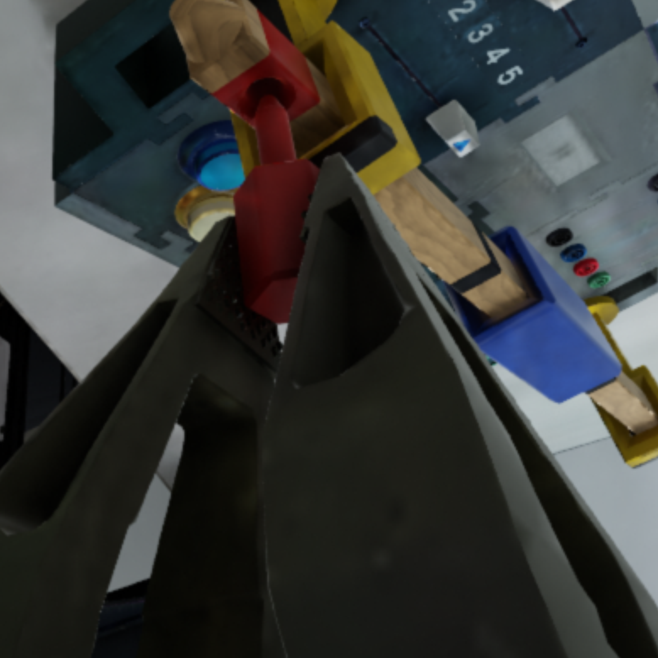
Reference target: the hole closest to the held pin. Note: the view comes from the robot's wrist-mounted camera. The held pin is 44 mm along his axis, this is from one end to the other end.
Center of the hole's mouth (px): [267, 98]
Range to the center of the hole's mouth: 14.8 cm
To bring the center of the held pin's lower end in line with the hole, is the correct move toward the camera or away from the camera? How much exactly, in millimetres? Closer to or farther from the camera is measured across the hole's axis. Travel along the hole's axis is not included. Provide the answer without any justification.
Away, 2.1 mm
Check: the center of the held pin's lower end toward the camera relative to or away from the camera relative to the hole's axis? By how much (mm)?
Toward, 2.1 mm
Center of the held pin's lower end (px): [267, 99]
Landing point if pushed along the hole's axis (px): [265, 91]
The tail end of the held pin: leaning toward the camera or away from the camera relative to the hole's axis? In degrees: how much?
Away, 1.1°
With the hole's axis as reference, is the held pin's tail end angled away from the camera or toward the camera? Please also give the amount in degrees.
Away, 1.1°
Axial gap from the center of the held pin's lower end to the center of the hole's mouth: 2.2 mm
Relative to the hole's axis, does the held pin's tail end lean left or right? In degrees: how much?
Left, 4.8°
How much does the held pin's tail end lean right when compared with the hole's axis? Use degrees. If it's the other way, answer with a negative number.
-4.8
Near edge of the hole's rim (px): [261, 80]
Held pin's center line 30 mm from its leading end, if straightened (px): [302, 218]
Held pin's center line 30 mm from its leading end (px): [289, 224]
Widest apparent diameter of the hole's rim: 53 px
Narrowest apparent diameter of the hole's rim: 36 px
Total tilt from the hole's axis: 4.9°
